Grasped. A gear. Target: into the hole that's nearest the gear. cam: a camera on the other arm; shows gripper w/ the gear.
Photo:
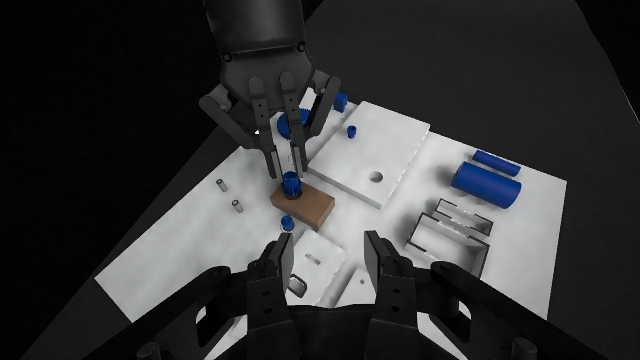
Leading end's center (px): (292, 189)
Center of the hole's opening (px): (292, 191)
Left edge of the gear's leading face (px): (282, 191)
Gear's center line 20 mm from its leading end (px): (289, 175)
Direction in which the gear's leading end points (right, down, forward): [0.04, 0.75, 0.66]
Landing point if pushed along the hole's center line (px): (292, 191)
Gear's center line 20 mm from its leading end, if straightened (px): (289, 179)
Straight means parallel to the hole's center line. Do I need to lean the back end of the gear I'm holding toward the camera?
Yes.
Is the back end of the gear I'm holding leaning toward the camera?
No.
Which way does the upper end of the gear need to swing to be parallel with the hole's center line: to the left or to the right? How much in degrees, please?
Left, 4.7 degrees
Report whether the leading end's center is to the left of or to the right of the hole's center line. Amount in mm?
Right, 0.2 mm
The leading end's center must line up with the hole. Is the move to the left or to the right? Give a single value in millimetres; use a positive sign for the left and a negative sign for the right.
0.2
